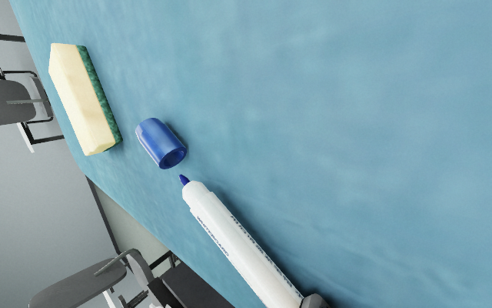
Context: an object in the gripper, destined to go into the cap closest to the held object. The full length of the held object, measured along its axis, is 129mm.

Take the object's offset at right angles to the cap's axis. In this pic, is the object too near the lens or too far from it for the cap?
Too near
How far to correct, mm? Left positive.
-3 mm
